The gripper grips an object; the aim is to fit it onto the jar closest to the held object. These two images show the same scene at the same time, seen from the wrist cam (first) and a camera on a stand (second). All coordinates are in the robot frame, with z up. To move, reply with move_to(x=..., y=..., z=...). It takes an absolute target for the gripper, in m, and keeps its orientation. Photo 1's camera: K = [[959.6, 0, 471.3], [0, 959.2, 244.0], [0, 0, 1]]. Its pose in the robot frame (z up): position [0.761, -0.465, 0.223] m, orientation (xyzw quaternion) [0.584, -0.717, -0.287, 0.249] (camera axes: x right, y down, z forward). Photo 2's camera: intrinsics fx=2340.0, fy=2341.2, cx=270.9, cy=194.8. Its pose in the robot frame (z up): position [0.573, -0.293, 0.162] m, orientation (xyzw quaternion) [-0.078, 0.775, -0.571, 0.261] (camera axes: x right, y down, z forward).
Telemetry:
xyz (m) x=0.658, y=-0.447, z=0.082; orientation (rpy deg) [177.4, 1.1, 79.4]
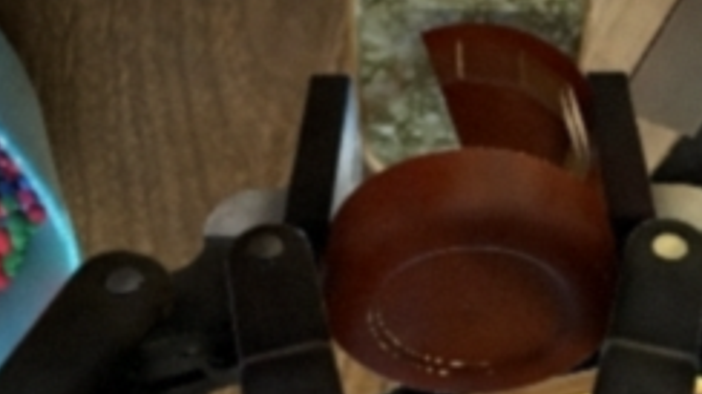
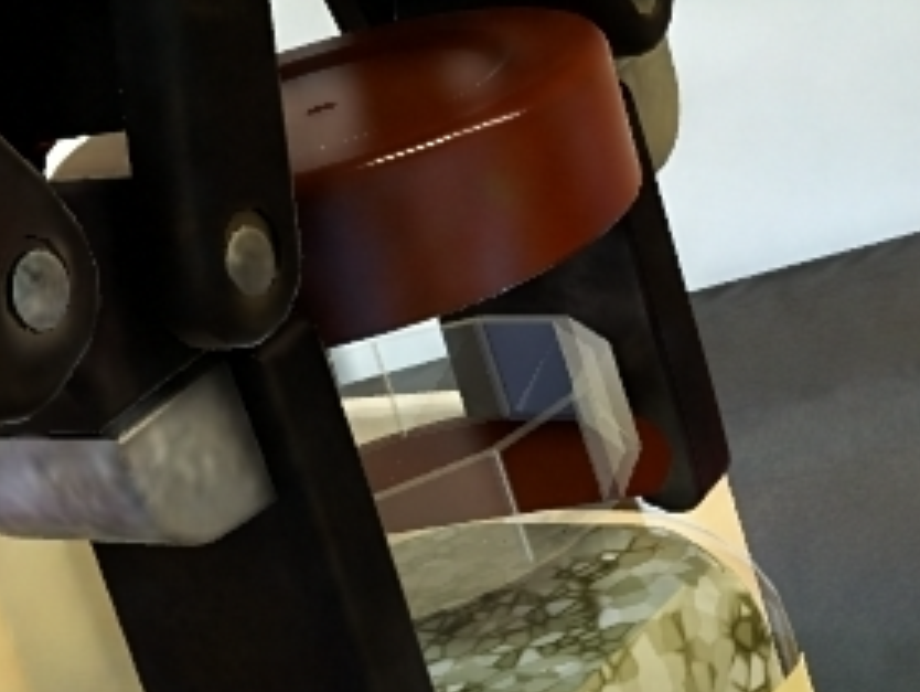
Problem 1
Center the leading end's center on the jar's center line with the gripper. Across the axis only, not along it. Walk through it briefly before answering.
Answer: Now at x=0.658, y=-0.447, z=0.082
Move by x=0.004, y=-0.001, z=0.000
x: 0.658 + 0.004 = 0.662
y: -0.447 - 0.001 = -0.448
z: 0.082 + 0.000 = 0.082
So: move_to(x=0.662, y=-0.448, z=0.082)

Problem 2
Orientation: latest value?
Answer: [177.4, 1.1, 79.4]
